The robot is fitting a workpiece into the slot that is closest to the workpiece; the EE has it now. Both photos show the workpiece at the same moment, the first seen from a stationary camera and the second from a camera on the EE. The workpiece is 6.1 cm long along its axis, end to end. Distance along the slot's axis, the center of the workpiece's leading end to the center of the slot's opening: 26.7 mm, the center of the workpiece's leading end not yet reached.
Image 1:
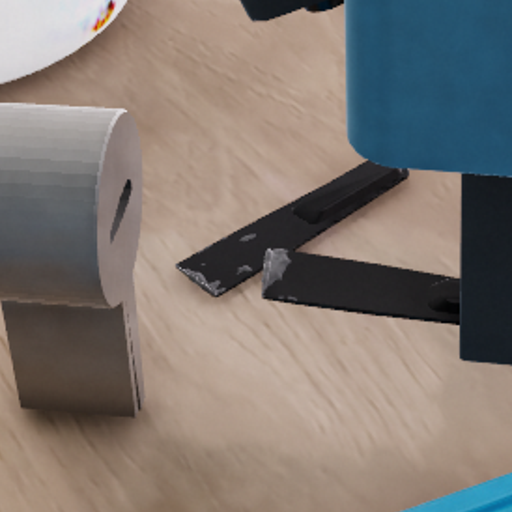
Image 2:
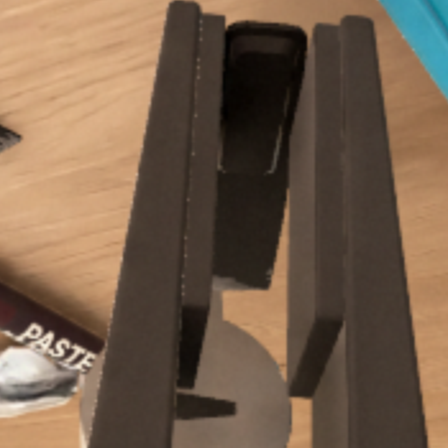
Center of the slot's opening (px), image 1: (120, 209)
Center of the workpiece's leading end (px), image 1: (260, 271)
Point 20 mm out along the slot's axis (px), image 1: (225, 215)
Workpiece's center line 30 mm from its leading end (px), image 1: (421, 294)
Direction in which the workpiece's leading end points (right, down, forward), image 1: [-0.97, -0.14, 0.19]
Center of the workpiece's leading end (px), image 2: (221, 290)
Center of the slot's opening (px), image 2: (186, 406)
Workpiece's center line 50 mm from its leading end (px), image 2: (259, 87)
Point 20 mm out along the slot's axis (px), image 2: (194, 361)
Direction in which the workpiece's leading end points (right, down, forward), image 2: [-0.06, 0.63, 0.78]
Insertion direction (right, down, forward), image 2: [-0.05, 0.56, 0.83]
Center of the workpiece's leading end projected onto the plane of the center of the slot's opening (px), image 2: (208, 357)
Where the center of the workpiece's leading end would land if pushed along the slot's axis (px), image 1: (121, 261)
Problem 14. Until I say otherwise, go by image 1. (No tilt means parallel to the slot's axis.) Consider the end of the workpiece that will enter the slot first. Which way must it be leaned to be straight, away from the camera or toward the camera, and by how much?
Away from the camera, 3.0°
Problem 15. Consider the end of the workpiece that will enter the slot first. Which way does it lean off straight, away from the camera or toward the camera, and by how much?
Toward the camera, 3.0°
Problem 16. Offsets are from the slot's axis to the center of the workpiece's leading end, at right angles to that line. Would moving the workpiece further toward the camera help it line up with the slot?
Yes
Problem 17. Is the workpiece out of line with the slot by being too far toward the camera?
No
